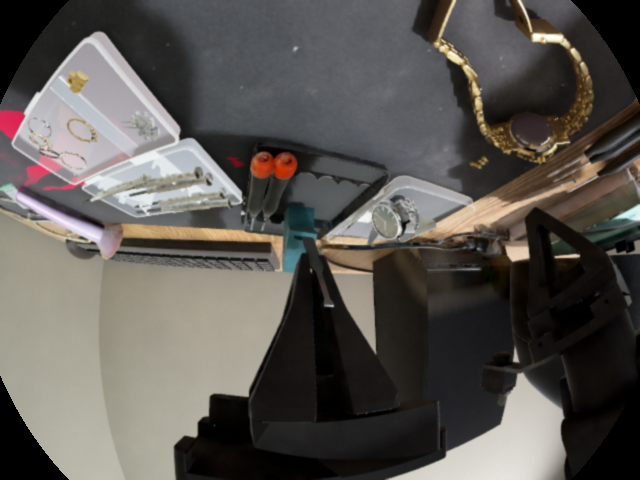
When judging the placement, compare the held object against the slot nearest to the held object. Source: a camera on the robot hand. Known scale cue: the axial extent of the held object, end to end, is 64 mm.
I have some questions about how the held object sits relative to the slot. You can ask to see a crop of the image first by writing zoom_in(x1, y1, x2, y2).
zoom_in(260, 190, 360, 290)
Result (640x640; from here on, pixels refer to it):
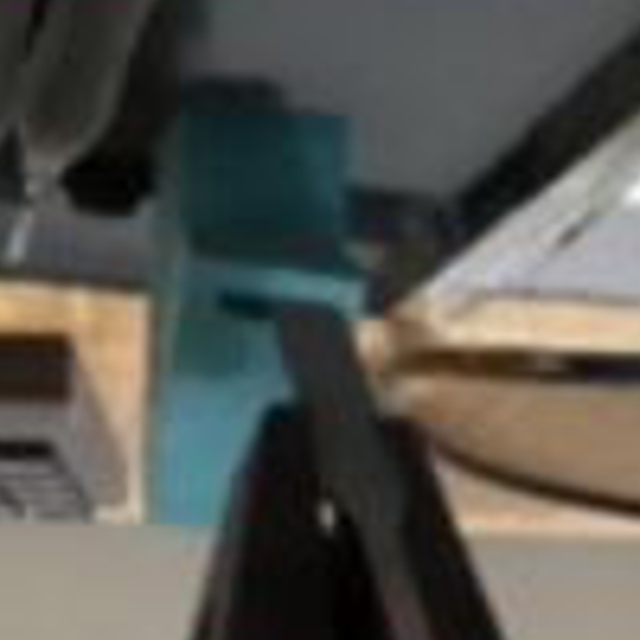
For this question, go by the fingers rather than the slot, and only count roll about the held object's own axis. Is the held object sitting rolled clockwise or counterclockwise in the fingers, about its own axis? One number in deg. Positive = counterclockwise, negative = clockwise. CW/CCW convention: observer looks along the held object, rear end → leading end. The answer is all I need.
0
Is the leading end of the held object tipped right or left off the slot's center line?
Right
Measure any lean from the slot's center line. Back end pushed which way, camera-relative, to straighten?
Toward the camera.
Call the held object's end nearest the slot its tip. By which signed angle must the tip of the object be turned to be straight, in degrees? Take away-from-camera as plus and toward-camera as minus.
+6°
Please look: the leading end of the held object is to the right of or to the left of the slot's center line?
Right
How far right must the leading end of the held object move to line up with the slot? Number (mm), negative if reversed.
-4.5
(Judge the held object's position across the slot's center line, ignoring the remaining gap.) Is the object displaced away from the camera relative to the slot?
No
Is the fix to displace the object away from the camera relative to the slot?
Yes
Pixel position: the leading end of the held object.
(305, 305)
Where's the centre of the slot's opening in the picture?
(256, 309)
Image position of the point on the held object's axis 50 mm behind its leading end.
(398, 608)
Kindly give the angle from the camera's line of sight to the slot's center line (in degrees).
18 deg
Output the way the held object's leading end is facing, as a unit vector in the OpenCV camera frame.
[-0.17, -0.40, 0.90]
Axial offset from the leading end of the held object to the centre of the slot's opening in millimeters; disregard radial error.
14.9 mm
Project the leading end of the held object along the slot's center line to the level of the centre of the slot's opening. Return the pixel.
(286, 264)
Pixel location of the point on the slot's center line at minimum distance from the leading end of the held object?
(272, 354)
